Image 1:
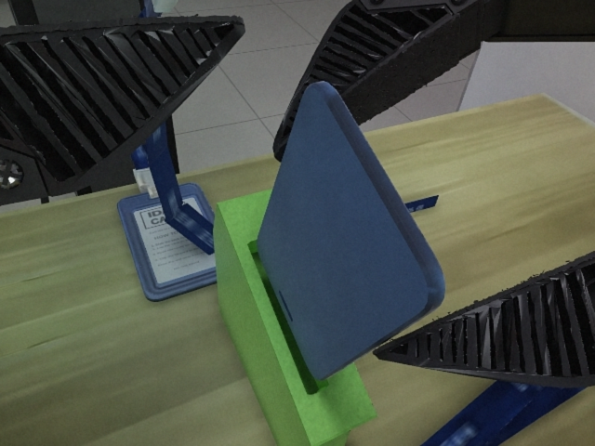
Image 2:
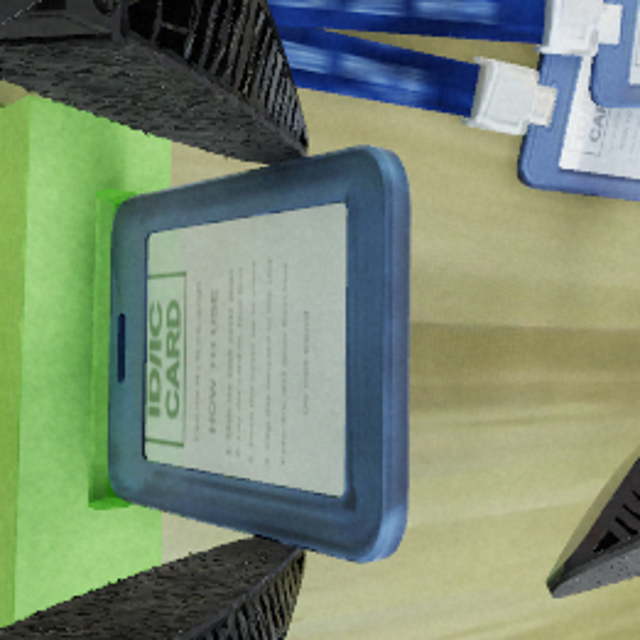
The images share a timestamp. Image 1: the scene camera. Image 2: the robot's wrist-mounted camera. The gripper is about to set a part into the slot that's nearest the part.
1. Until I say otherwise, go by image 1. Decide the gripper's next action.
It's lined up and straight, so guide it straight in.
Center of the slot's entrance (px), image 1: [286, 310]
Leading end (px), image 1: [287, 309]
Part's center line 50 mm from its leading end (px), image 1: [314, 266]
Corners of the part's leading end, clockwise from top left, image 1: [256, 253], [266, 249], [320, 371], [310, 376]
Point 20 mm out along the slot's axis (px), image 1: [295, 297]
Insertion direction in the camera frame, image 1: [-0.22, 0.45, 0.87]
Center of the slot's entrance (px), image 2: [116, 348]
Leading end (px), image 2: [118, 348]
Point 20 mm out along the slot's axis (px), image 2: [154, 346]
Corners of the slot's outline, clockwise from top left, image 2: [96, 187], [143, 192], [135, 506], [87, 511]
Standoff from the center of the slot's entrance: 0.002 m
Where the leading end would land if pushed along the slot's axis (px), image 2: [115, 348]
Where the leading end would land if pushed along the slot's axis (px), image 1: [286, 310]
